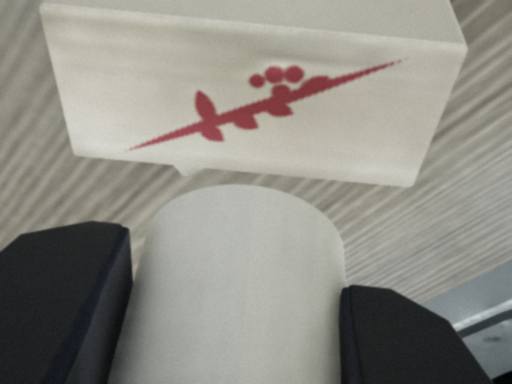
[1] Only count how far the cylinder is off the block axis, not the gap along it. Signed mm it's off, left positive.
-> -2.0 mm

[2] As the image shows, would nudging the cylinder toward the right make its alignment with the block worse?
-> Yes

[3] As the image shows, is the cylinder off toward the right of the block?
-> Yes

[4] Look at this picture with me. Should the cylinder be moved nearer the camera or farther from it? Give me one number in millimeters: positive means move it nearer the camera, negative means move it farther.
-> +10.9 mm

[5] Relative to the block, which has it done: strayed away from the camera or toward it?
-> away

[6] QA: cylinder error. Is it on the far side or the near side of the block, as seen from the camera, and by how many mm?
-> Far side, 10.9 mm
